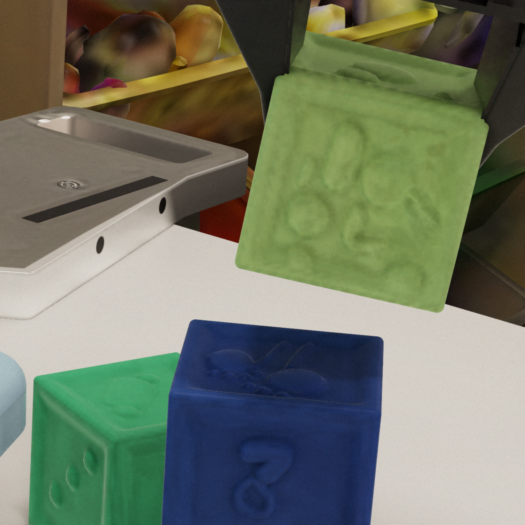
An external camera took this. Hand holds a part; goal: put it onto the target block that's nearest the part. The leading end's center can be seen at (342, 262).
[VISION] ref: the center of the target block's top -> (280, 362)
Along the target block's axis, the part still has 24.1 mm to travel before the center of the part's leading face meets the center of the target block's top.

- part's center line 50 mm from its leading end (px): (385, 80)
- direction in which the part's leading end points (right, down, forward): [-0.21, 0.93, 0.29]
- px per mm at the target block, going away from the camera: 1.4
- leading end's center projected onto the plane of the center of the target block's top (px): (334, 347)
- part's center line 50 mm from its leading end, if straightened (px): (358, 78)

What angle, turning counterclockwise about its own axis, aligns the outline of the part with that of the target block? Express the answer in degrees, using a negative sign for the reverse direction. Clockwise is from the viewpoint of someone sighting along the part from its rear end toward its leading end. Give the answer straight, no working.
1

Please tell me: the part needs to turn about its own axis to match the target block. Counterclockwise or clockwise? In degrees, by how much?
counterclockwise, 1 deg

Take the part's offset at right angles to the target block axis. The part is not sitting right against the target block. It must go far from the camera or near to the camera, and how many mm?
Near to the camera, by 14.1 mm.

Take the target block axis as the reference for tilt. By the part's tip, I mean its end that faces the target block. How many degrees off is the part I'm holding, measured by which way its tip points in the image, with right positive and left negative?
-8°

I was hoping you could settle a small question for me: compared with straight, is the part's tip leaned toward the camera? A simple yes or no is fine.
Yes

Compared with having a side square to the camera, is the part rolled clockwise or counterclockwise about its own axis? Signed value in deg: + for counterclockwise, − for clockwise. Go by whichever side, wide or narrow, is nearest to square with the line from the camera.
1
